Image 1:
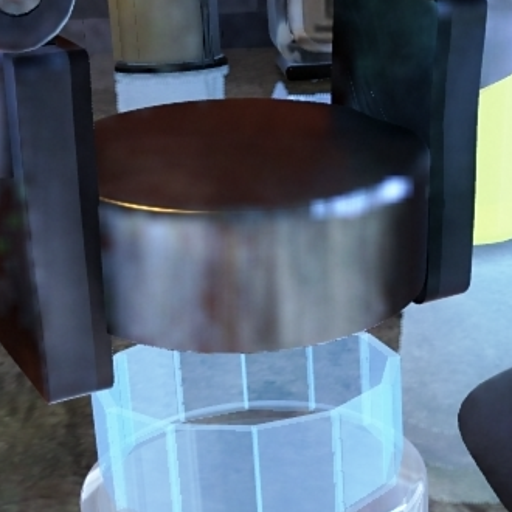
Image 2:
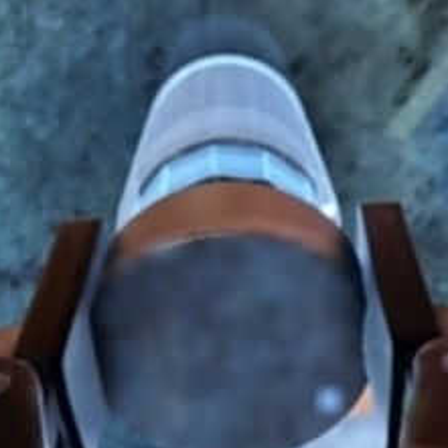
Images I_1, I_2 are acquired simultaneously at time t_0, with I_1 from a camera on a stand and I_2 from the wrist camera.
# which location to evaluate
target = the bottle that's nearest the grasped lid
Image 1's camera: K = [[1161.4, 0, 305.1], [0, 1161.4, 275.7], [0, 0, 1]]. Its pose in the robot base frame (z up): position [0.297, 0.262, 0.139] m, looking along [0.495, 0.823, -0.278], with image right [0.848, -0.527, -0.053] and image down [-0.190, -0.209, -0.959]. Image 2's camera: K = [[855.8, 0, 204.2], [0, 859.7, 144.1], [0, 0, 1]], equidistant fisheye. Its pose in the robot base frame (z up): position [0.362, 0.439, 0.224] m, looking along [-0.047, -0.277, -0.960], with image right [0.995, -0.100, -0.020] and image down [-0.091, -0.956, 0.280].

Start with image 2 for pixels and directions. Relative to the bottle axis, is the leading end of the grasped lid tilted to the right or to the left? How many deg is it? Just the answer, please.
Right, 1°

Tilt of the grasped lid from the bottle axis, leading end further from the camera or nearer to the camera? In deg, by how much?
Nearer, 8°

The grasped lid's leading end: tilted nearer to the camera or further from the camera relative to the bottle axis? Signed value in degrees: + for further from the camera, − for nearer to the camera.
-8

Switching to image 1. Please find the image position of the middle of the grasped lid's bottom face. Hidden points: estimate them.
[241, 272]

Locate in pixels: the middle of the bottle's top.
[246, 368]

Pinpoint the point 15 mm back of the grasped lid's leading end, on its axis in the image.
[237, 149]

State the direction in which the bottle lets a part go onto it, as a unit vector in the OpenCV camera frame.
[0.05, 0.96, 0.28]

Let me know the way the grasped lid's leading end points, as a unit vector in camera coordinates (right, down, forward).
[0.01, 0.92, 0.40]

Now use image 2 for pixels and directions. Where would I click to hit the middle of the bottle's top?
[229, 268]

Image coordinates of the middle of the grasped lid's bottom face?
[231, 299]

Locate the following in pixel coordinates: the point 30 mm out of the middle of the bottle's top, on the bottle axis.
[230, 356]

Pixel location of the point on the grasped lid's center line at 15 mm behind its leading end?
[230, 358]

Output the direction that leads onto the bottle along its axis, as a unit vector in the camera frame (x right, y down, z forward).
[0.02, -0.28, 0.96]

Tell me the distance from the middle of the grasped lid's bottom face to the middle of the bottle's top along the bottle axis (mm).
11.9 mm

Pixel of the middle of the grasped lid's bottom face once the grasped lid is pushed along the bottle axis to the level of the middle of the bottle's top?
[230, 268]

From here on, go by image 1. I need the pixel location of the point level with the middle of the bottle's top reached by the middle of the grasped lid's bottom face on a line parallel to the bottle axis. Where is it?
[248, 368]
